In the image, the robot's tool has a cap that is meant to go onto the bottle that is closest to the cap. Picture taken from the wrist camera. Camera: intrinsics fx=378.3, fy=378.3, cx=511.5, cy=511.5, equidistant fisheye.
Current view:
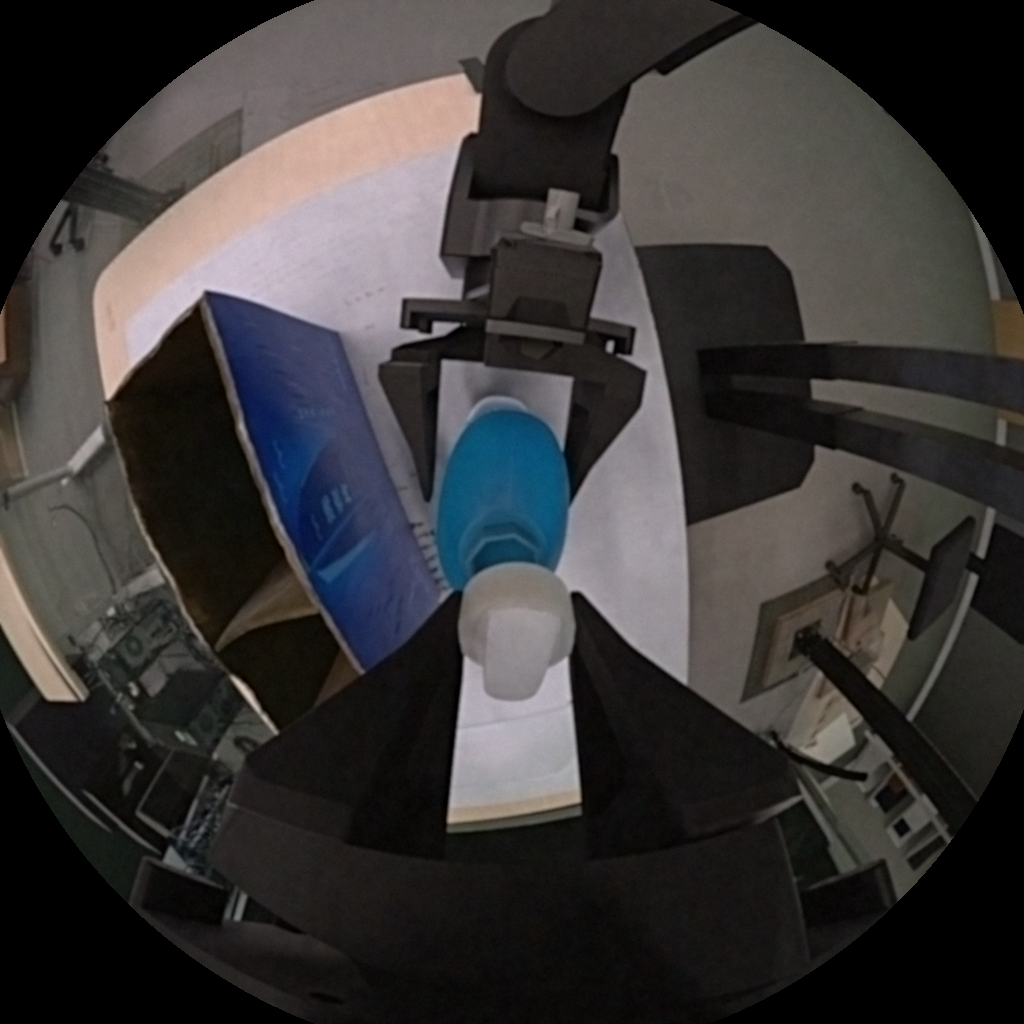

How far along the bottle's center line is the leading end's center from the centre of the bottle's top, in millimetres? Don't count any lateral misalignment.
16.5 mm

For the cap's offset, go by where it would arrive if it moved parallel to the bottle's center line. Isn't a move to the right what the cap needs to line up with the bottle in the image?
No

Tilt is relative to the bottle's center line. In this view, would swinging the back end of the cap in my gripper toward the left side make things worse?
Yes

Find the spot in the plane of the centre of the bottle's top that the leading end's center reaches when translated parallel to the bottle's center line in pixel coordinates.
[512, 576]

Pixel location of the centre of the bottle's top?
[505, 570]

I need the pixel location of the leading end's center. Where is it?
[516, 603]

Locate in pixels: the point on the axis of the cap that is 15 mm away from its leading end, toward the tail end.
[516, 643]

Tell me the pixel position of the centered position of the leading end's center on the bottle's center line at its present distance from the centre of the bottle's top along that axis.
[507, 596]

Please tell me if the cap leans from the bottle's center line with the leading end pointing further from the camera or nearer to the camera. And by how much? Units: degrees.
Nearer, 12 degrees

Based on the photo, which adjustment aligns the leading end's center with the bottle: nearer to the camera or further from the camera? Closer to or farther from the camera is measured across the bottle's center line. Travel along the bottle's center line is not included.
Nearer

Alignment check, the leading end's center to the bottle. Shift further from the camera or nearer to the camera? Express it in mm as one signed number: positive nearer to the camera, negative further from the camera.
2.9
